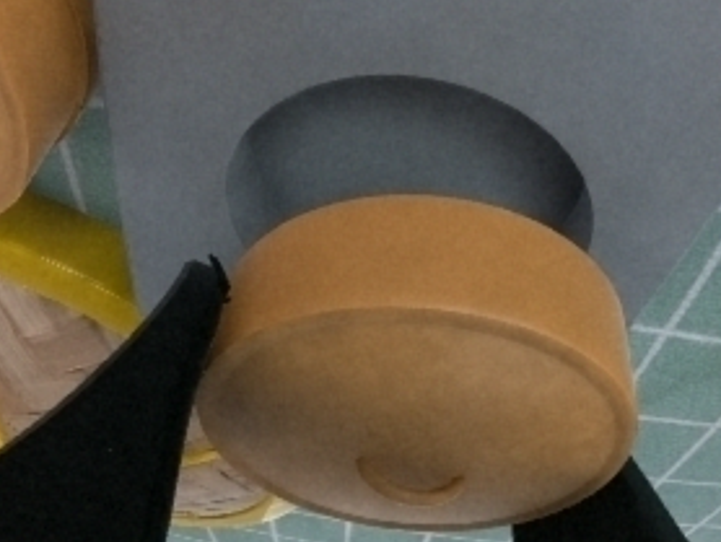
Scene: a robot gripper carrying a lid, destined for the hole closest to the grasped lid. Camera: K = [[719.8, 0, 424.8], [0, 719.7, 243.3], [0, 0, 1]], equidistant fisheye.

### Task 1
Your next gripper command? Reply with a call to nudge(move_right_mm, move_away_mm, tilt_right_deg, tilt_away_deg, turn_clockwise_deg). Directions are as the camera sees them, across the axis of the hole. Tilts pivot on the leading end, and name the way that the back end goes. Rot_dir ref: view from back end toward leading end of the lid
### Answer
nudge(-5.4, -2.5, -2, 4, 0)
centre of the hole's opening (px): (405, 228)
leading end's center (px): (421, 347)
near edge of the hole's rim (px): (424, 77)
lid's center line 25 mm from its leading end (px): (409, 496)
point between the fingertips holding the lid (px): (394, 383)
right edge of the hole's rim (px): (586, 255)
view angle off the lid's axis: 53 degrees
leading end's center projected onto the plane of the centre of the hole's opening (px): (435, 242)
